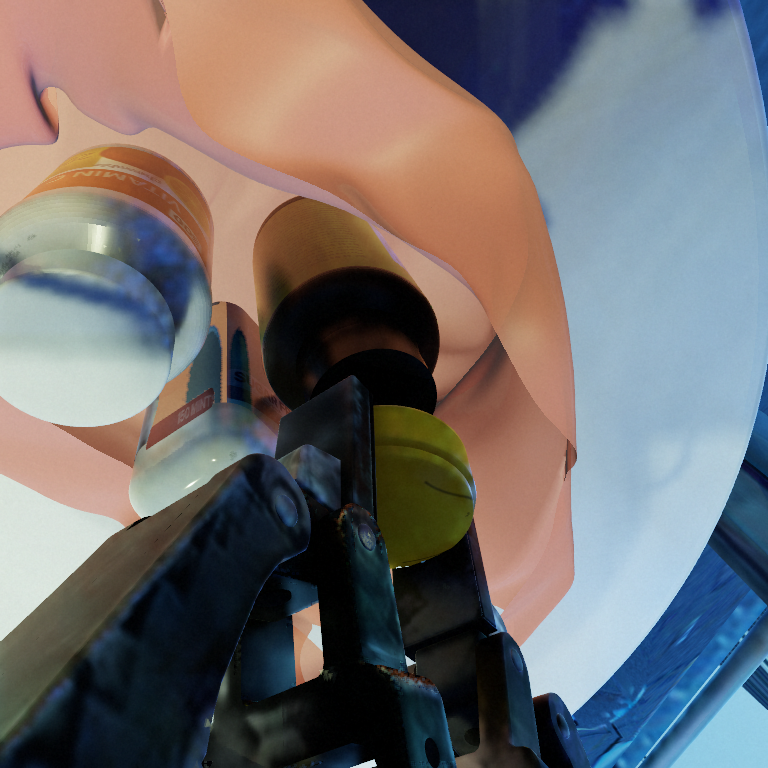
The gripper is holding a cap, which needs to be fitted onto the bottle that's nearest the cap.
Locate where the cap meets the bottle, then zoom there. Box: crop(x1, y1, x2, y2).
crop(210, 280, 520, 590)
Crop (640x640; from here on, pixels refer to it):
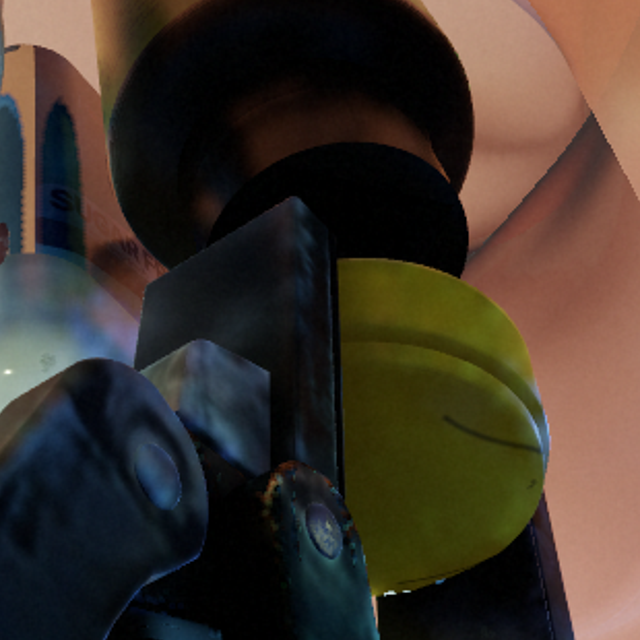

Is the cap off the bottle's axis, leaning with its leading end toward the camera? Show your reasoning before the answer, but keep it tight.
Leading end at (358, 390)
10 mm back along its center line: (361, 457)
If it were straight, that would be at (379, 449)
The difference has a component of 2.4 px away from the camera
At about 6.52 px/mm, that's 2.4 / 6.52 = 0.4 mm
Its back end leans asin(0.4 / 10) = 2° that way, so its leading end points toward the camera
Answer: yes

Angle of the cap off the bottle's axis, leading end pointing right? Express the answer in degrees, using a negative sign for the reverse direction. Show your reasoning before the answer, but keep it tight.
Leading end at (358, 390)
10 mm back along its center line: (361, 457)
If it were straight, that would be at (379, 449)
The difference has a component of 19.9 px left
At about 9.21 px/mm, that's 19.9 / 9.21 = 2.2 mm
Its back end leans asin(2.2 / 10) = 13° that way, so its leading end points right
Answer: +13

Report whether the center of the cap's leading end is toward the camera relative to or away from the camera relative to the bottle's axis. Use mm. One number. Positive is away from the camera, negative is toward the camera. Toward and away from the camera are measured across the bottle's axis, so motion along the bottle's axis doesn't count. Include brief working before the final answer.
Leading end at (358, 390), bottle at (338, 260)
Gap along the axis ≈ 9.1 mm
Pushed straight on, it lands at (342, 341)
Its miss has a component of 77.1 px away from the camera
Scale that way ≈ 6.58 px/mm
Offset = 77.1 / 6.58 = 11.7 mm
Answer: +11.7
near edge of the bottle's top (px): (299, 149)
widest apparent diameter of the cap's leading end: 347 px
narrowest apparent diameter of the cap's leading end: 241 px
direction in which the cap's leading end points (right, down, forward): [-0.03, -0.62, 0.79]
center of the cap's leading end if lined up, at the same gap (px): (356, 307)
